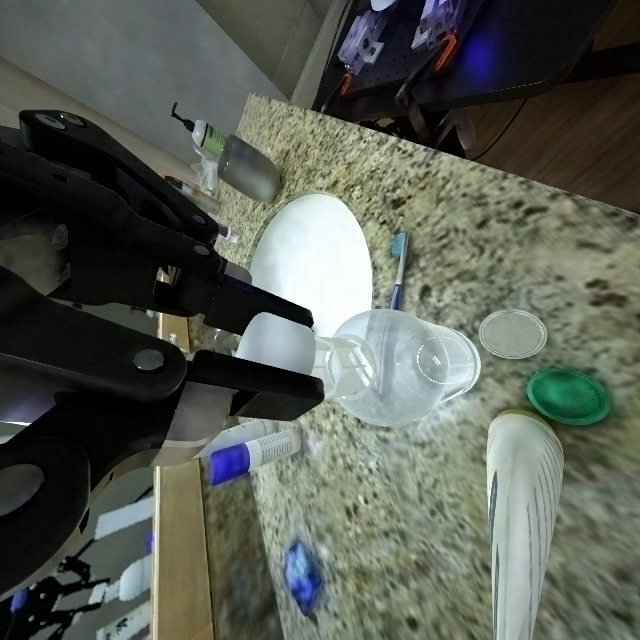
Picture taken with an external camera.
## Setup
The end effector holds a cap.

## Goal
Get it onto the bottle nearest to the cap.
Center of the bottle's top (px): [316, 368]
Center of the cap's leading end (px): [294, 361]
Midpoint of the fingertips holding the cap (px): [304, 361]
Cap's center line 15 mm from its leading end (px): [257, 351]
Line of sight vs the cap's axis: 62 degrees
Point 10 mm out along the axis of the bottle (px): [295, 368]
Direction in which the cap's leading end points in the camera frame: [0.80, 0.33, 0.51]
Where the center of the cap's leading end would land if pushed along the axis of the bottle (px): [302, 361]

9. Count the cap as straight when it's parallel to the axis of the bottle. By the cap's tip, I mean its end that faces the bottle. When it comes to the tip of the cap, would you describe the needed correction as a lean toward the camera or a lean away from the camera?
Away

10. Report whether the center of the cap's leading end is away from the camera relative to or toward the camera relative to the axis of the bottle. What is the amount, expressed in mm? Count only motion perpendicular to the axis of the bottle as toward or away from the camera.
Away, 8.1 mm

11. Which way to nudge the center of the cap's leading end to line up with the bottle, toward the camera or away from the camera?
Toward

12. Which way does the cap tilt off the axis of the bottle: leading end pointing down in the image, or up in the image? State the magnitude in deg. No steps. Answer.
Down, 14 degrees

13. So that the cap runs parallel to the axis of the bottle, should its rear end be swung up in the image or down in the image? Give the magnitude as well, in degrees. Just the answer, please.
Down, 14 degrees
